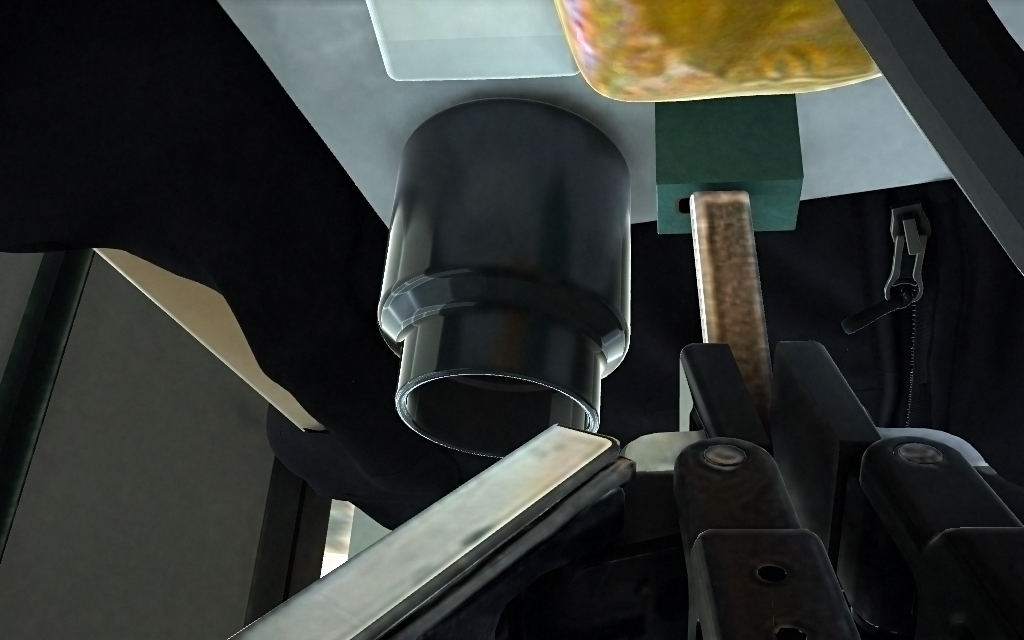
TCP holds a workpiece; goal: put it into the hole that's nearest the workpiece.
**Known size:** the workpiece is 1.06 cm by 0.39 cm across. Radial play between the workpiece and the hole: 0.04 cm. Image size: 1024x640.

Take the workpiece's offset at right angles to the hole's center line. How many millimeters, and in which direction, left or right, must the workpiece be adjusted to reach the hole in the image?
1.6 mm, left
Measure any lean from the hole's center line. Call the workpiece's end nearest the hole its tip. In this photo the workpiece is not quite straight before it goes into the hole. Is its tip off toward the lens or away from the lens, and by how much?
Toward the lens, 1.7°
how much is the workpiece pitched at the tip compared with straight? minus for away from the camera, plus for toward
+1.7°
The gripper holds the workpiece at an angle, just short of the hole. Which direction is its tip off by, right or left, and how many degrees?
Left, 2.8 degrees
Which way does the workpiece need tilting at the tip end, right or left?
Right
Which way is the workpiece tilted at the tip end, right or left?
Left
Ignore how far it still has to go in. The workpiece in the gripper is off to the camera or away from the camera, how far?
To the camera, 4.5 mm.
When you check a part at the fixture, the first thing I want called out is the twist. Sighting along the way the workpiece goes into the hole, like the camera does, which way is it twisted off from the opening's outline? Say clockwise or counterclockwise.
clockwise
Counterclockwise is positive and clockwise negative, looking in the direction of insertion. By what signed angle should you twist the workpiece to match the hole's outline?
+4.5°
